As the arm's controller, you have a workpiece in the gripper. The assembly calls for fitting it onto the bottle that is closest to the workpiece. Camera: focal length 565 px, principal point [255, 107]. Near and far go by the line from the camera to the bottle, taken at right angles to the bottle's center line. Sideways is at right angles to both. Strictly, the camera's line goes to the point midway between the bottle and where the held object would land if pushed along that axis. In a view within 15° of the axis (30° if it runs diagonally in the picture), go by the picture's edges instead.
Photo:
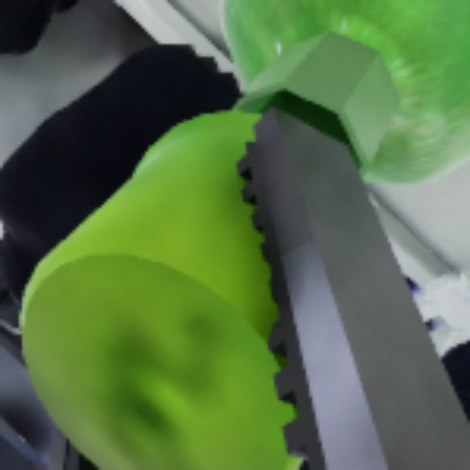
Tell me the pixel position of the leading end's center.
[243, 224]
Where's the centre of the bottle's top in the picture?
[289, 155]
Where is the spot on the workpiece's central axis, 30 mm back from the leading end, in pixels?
[141, 360]
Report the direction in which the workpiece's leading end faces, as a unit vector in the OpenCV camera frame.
[0.34, -0.29, 0.89]
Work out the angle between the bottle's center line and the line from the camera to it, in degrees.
36.8°
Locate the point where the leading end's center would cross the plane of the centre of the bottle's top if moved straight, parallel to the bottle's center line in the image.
[297, 145]
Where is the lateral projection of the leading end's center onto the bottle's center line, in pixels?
[234, 234]
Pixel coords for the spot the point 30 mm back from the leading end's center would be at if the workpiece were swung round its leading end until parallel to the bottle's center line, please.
[131, 386]
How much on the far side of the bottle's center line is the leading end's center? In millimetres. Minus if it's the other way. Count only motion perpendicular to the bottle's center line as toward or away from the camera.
-3
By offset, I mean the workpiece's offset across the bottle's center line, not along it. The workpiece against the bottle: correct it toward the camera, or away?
away
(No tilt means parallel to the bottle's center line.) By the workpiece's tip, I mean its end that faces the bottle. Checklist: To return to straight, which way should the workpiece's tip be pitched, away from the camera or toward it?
The tip should be pitched 9.0° toward the camera.
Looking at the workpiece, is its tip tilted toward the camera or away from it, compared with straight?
away
